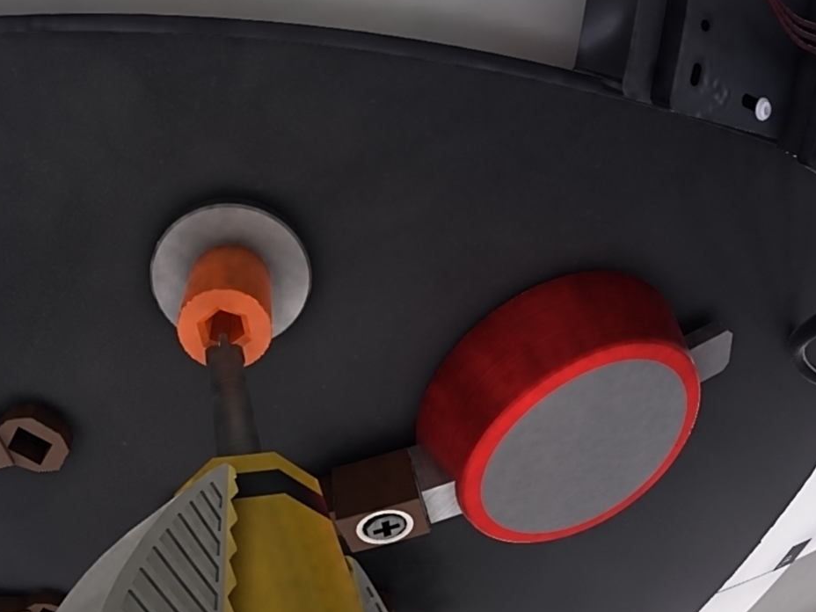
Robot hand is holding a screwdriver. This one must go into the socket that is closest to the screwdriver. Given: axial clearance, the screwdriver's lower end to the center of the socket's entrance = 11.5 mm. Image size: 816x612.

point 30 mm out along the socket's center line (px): [217, 395]
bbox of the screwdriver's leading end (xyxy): [204, 329, 242, 364]
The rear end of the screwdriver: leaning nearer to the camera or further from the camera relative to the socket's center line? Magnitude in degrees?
9° nearer
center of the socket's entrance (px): [224, 331]
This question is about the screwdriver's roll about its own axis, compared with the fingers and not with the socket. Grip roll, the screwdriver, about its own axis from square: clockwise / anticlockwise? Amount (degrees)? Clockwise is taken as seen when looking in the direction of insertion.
1° anticlockwise
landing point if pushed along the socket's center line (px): [225, 325]
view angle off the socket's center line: 33°
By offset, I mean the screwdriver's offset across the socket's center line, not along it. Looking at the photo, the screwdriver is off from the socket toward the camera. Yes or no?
Yes
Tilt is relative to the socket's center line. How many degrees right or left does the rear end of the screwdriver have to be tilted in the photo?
6° left.
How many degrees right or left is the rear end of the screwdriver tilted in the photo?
6° right.
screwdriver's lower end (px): [223, 347]
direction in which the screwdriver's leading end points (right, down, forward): [-0.16, -0.28, 0.95]
